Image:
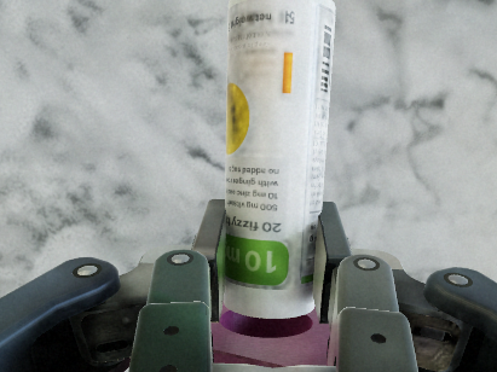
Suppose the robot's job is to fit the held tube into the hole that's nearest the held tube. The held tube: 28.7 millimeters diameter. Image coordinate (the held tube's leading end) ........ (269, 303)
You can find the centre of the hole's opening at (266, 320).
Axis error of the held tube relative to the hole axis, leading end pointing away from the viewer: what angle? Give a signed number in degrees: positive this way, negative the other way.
0
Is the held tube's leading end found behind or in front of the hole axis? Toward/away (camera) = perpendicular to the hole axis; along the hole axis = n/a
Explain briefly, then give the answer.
Leading end at (269, 303), hole at (266, 320)
Gap along the axis ≈ 7.6 mm
Pushed straight in, it lands at (268, 325)
Its miss has a component of 5.5 px toward the viewer
Scale that way ≈ 1.08 px/mm
Offset = 5.5 / 1.08 = 5.1 mm
Answer: in front
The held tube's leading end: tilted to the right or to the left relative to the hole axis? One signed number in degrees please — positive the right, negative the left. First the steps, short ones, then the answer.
Leading end at (269, 303)
50 mm back along its center line: (276, 135)
If it were straight, that would be at (276, 135)
The difference has a component of 0.3 px to the right
At about 3.54 px/mm, that's 0.3 / 3.54 = 0.1 mm
Its back end leans asin(0.1 / 50) = 0° that way
Answer: 0
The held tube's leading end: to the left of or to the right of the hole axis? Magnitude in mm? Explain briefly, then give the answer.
Leading end at (269, 303), hole at (266, 320)
Gap along the axis ≈ 7.6 mm
Pushed straight in, it lands at (268, 325)
Its miss has a component of 2.3 px to the right
Scale that way ≈ 3.07 px/mm
Offset = 2.3 / 3.07 = 0.7 mm
Answer: right, 0.7 mm
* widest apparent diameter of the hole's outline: 93 px
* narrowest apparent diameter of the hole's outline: 32 px
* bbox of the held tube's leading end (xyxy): [224, 290, 314, 318]
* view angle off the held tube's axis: 72°
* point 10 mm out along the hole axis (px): (267, 291)
